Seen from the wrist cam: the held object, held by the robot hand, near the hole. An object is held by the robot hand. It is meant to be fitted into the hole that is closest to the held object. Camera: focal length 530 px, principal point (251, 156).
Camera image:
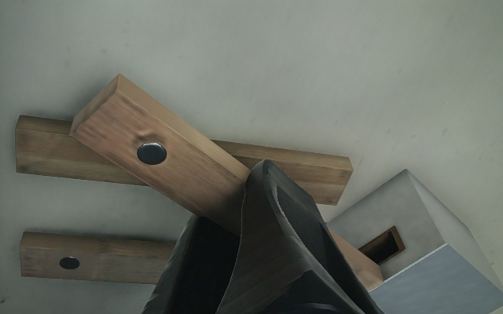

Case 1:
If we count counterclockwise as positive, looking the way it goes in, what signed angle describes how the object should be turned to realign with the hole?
3°

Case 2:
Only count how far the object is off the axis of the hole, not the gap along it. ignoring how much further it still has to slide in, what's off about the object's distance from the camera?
it's too close

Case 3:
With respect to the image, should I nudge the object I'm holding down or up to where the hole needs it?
up

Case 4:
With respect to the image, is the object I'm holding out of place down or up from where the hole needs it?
down

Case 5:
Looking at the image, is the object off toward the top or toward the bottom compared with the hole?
It's off toward the bottom of the image.
